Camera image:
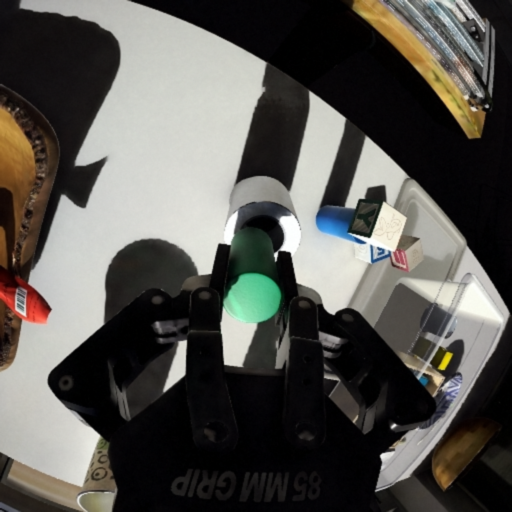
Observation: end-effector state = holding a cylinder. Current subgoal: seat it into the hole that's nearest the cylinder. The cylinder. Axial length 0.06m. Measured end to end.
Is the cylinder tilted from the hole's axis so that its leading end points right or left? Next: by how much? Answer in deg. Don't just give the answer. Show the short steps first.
Leading end at [251, 247]
50 mm back along its center line: [251, 286]
If it were straight, that would be at [250, 298]
The difference has a component of 1.6 px right
At about 1.97 px/mm, that's 1.6 / 1.97 = 0.8 mm
Its rear end leans asin(0.8 / 50) = 1° that way, so its leading end points left
Answer: 1 degree left

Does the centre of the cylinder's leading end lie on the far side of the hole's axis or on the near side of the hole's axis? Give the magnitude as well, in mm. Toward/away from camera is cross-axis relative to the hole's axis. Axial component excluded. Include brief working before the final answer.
Leading end at [251, 247], hole at [262, 237]
Gap along the axis ≈ 5.7 mm
Pushed straight in, it lands at [251, 243]
Its miss has a component of 5.7 px to the far side
Scale that way ≈ 1.27 px/mm
Offset = 5.7 / 1.27 = 4.5 mm
Answer: 4.5 mm to the far side

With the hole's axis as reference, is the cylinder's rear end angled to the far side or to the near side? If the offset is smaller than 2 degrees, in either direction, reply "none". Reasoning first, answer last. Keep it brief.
Leading end at [251, 247]
50 mm back along its center line: [251, 286]
If it were straight, that would be at [250, 298]
The difference has a component of 11.4 px to the near side
At about 1.48 px/mm, that's 11.4 / 1.48 = 7.7 mm
Its rear end leans asin(7.7 / 50) = 9° that way, so its leading end points to the far side
Answer: Near side

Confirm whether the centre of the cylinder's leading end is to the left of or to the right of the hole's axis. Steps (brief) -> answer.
Leading end at [251, 247], hole at [262, 237]
Gap along the axis ≈ 5.7 mm
Pushed straight in, it lands at [251, 243]
Its miss has a component of 11.3 px left
Scale that way ≈ 1.46 px/mm
Offset = 11.3 / 1.46 = 7.7 mm
Answer: Left
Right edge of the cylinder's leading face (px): [273, 247]
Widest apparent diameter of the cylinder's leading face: 42 px
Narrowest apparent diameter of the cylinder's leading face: 40 px
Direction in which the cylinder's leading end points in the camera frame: [-0.02, -0.41, 0.91]
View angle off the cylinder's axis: 23 degrees
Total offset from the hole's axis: 9.0 mm
